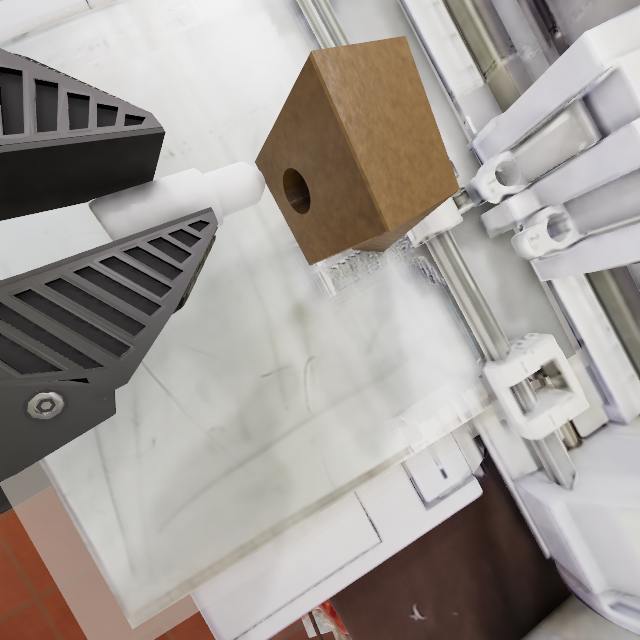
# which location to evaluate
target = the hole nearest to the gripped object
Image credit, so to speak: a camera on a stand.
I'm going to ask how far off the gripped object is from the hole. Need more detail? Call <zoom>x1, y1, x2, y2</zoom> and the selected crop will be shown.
<zoom>120, 80, 360, 320</zoom>
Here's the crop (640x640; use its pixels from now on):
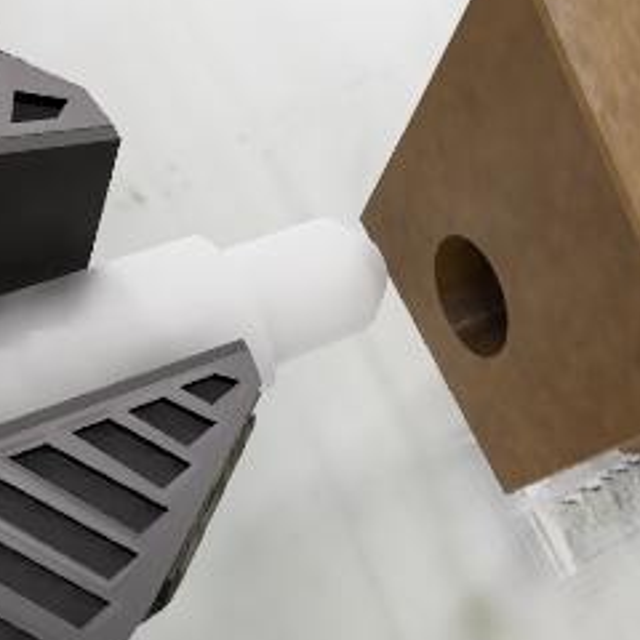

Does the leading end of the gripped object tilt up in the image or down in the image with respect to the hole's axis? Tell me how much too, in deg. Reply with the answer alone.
0.0 deg

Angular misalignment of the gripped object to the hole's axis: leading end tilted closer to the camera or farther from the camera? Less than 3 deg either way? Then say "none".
none

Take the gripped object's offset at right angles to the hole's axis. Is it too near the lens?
No

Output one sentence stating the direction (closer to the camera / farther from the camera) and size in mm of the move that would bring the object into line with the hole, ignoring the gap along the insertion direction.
Move it 6.7 mm closer to the camera.
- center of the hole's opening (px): [470, 299]
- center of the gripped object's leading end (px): [375, 264]
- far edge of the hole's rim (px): [442, 308]
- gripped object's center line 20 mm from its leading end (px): [242, 313]
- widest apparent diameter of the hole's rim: 129 px
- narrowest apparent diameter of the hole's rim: 63 px
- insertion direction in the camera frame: [0.75, -0.52, 0.41]
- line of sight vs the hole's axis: 57.7 deg
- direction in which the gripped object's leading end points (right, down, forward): [0.73, -0.53, 0.43]
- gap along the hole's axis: 8.2 mm
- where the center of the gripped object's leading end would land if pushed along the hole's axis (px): [424, 246]
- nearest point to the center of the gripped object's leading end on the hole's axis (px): [422, 319]
